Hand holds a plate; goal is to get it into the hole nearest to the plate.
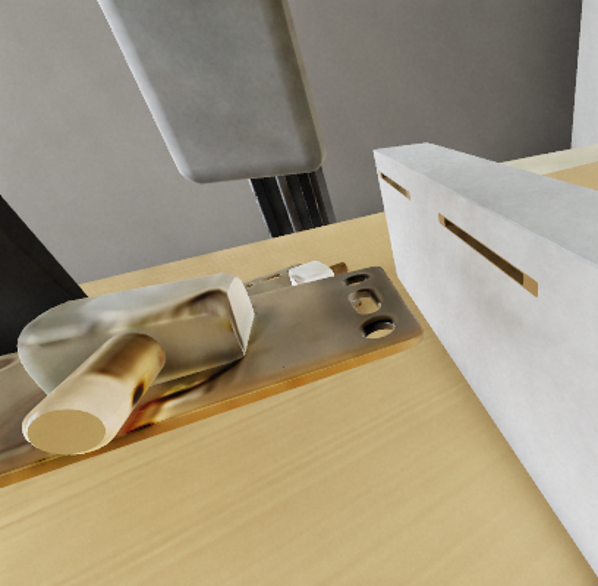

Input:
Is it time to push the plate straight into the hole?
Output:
No. Roll the plate 6 deg clockwise, as seen from its tail end. Shift the plate 6.0 mm up in the image and 4.1 mm farther from the camera. Then push it straight in.

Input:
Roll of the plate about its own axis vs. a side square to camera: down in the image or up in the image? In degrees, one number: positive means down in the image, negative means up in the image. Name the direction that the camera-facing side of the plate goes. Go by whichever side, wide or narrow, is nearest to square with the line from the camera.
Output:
24

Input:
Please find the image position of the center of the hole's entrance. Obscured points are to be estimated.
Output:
(476, 245)

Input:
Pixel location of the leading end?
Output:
(400, 293)

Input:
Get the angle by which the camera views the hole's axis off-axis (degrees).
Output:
67 deg

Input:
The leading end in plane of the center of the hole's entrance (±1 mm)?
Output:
No

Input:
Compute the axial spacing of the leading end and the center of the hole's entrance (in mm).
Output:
20.9 mm

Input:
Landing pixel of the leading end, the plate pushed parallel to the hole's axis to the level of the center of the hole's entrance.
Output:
(489, 268)
